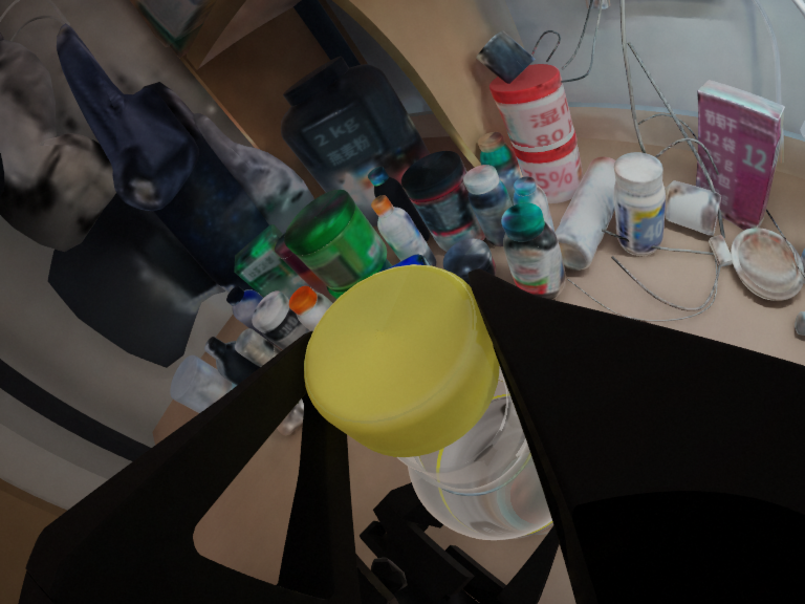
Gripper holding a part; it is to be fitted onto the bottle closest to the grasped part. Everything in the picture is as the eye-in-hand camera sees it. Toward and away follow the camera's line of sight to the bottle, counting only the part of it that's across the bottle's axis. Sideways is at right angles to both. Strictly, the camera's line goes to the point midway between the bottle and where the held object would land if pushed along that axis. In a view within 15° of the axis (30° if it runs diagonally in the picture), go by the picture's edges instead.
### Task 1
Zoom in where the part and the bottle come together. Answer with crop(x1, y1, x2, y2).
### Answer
crop(310, 270, 570, 530)
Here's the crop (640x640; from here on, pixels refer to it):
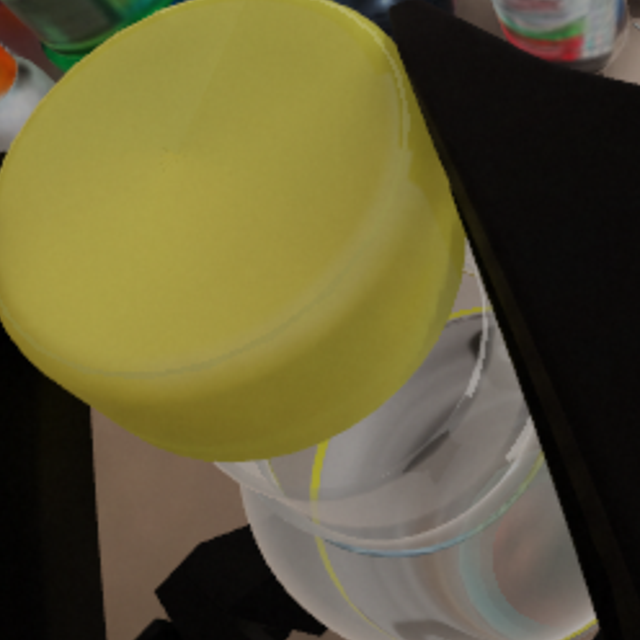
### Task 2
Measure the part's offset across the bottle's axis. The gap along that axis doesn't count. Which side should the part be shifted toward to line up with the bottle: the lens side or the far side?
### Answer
the lens side
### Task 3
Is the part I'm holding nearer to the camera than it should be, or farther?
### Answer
It's farther than it should be.
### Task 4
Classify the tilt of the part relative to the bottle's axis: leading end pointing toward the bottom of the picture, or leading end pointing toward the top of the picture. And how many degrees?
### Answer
down, 6°
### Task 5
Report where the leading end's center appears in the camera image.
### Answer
(257, 261)
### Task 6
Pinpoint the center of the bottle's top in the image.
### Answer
(325, 332)
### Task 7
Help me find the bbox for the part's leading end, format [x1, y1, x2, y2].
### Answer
[75, 94, 468, 465]
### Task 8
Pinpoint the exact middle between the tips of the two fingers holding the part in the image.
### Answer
(215, 131)
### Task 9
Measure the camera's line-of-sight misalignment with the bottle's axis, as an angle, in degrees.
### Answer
30°
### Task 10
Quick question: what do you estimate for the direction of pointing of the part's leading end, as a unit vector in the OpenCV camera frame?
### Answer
[0.39, 0.63, 0.67]
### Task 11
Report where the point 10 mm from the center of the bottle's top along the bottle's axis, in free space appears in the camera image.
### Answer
(287, 298)
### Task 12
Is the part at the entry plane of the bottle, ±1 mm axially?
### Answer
no
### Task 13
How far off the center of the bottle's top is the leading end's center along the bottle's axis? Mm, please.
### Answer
12.2 mm
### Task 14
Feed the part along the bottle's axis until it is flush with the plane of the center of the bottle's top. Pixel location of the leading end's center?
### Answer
(306, 305)
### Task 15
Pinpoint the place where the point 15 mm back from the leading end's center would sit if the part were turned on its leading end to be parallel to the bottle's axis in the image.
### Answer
(180, 189)
